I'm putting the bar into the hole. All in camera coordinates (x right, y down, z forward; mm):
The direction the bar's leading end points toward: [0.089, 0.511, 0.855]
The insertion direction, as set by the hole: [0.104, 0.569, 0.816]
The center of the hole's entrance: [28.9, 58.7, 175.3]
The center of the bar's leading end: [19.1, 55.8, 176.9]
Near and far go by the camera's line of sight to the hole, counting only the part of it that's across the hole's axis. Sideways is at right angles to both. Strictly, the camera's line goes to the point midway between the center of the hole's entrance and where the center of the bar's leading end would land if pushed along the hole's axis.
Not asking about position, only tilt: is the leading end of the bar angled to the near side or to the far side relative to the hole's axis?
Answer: far side

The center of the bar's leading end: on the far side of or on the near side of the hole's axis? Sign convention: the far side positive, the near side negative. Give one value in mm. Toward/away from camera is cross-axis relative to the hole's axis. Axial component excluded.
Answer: +2

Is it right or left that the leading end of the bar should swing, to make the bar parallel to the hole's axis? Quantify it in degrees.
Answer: 1° right

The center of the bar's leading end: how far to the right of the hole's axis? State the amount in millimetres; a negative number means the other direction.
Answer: -10
